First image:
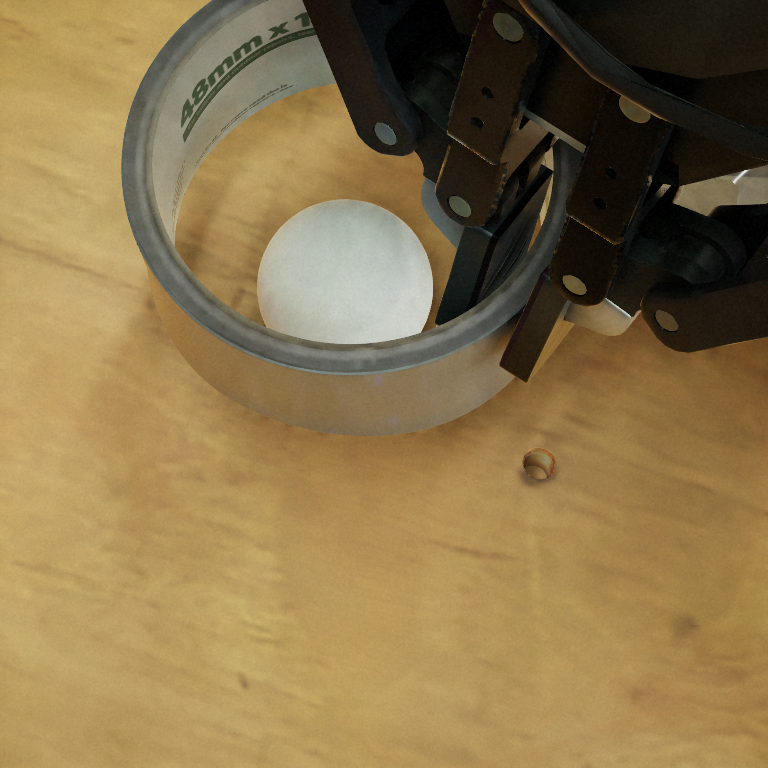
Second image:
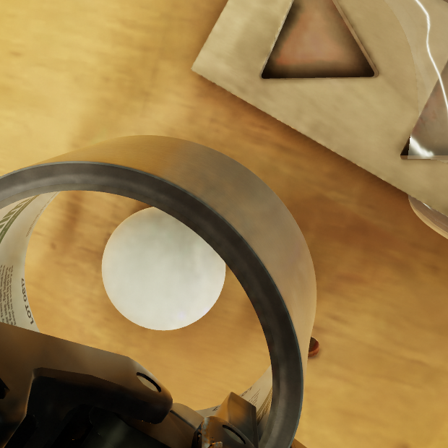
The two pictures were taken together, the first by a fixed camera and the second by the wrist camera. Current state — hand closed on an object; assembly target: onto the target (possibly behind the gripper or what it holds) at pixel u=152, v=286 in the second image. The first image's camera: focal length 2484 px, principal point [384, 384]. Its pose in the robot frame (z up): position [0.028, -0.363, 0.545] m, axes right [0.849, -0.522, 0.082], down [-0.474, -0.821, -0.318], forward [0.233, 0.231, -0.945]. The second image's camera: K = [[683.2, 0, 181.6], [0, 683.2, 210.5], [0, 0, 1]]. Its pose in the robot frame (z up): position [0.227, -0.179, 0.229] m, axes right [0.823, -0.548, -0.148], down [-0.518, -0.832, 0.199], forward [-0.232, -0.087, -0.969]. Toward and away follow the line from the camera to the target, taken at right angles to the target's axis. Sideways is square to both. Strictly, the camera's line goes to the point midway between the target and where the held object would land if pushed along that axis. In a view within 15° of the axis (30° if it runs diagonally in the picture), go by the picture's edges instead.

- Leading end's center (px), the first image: [358, 239]
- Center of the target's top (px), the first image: [350, 256]
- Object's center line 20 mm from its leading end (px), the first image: [355, 205]
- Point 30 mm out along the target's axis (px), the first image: [360, 203]
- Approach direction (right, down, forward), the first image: [-0.08, 0.32, 0.94]
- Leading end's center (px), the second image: [152, 287]
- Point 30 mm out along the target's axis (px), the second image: [129, 322]
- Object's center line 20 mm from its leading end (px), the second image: [130, 311]
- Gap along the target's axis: 6 mm
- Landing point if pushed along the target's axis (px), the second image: [156, 281]
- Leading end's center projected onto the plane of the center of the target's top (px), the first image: [356, 249]
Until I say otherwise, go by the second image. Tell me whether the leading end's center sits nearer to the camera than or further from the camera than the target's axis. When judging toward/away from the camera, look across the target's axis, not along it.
Nearer
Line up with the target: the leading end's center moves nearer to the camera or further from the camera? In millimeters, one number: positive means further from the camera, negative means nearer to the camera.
2
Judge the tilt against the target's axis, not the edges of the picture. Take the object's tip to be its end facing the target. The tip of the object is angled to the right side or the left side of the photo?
It is angled to the right side.
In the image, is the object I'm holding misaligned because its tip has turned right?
Yes
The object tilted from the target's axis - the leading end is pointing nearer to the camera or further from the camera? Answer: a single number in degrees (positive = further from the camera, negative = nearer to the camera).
-4.0
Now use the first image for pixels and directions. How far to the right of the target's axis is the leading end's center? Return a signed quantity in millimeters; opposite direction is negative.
1
